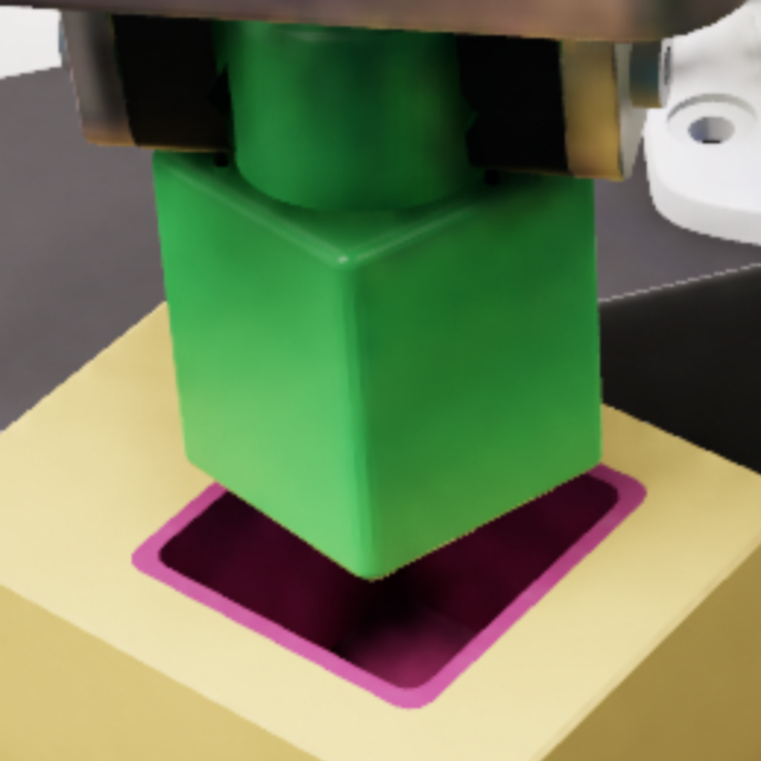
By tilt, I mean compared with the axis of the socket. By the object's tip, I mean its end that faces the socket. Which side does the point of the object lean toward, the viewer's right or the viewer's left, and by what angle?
The viewer's left, 2°
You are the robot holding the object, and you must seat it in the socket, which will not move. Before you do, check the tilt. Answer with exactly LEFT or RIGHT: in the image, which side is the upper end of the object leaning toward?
RIGHT
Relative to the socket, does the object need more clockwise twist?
No.
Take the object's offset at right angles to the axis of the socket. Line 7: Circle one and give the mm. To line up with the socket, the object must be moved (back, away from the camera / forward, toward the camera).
Forward, toward the camera, 2.7 mm
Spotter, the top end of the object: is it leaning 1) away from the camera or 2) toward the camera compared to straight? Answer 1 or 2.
1
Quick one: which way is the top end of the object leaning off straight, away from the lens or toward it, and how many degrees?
Away from the lens, 8°
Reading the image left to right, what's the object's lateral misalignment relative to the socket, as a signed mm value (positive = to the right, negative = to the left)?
+1.1 mm
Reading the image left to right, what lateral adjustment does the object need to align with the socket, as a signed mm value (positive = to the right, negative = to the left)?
-1.1 mm
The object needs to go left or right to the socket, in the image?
Left
